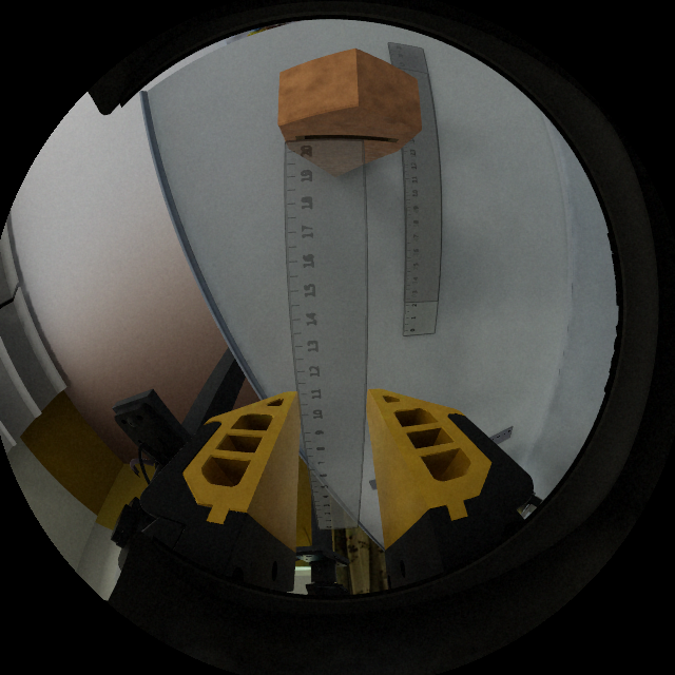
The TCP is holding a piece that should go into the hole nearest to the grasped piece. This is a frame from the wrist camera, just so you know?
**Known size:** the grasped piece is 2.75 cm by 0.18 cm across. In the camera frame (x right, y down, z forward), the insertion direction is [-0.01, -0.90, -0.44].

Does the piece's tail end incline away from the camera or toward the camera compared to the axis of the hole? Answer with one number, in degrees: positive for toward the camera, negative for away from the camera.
7.8
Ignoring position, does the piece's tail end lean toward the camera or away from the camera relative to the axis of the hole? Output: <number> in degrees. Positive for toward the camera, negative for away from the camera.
7.8
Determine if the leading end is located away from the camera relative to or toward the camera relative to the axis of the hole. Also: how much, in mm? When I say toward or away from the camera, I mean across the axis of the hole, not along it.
Away, 1.6 mm
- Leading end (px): x=324, y=139
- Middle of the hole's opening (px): x=347, y=137
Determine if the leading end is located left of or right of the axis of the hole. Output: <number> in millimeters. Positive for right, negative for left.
-8.1
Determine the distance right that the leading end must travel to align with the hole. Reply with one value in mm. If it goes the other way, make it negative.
8.1
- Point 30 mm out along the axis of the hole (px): x=348, y=216
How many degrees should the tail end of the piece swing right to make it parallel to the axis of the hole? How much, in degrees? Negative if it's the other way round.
-0.6
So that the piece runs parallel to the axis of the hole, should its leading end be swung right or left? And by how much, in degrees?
Right, 0.6°
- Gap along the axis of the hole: 0.3 mm
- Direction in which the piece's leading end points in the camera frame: [-0.02, -0.95, -0.31]
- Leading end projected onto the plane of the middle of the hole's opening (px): x=324, y=138
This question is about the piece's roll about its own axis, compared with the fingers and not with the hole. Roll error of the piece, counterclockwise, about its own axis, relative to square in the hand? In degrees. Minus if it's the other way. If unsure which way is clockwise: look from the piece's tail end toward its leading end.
-1.6
